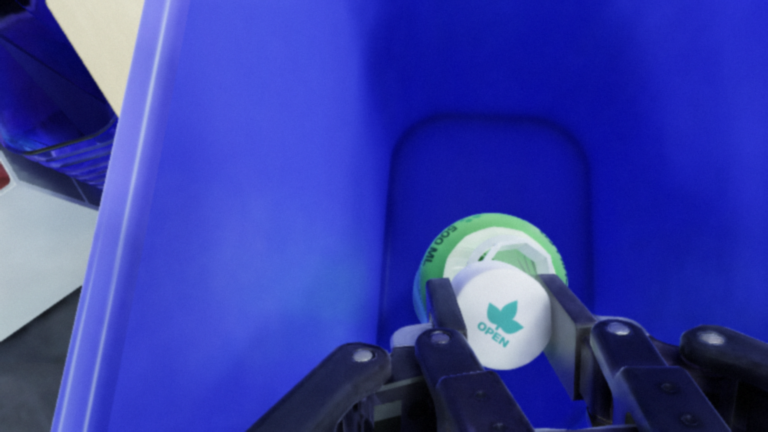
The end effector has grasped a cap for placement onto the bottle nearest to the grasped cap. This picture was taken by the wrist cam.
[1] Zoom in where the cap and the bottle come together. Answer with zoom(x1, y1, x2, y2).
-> zoom(360, 180, 610, 430)
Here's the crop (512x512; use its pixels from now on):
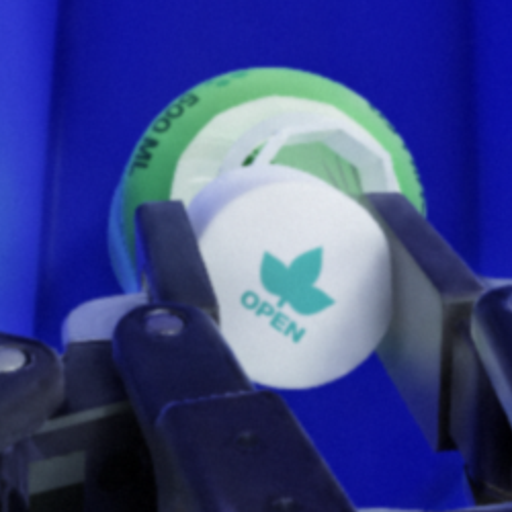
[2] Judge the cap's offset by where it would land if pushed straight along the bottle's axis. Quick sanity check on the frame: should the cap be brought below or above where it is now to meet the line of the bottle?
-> Above
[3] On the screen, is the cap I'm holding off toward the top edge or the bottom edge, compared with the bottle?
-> bottom
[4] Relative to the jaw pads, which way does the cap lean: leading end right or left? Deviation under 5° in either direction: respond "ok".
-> ok
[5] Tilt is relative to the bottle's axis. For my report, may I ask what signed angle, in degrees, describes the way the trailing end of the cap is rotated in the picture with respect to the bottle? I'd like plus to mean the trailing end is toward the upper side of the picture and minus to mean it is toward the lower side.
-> -12.0°
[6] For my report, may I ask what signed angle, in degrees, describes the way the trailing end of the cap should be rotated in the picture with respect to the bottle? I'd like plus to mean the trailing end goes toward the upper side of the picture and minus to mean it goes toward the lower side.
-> +12.0°
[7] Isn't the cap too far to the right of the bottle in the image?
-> No
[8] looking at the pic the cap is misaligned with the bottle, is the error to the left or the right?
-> to the left
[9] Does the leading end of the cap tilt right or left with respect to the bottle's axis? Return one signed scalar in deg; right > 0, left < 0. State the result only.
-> -1.7
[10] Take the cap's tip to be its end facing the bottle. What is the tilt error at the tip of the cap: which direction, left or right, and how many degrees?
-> Left, 1.7°
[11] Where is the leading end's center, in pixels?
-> (264,257)
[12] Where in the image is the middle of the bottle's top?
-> (325,191)
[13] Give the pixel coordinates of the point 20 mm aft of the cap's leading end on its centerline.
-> (292,284)
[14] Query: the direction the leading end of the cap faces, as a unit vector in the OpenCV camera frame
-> [0.01, -0.02, 1.00]
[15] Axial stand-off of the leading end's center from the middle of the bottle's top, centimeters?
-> Can't tell exactly when looking along the axis: probably 0.00 to 1.20 cm. A side view would help.
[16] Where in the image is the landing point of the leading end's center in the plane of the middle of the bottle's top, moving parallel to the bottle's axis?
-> (259,258)
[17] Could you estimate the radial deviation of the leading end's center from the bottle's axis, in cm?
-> 1.56 cm
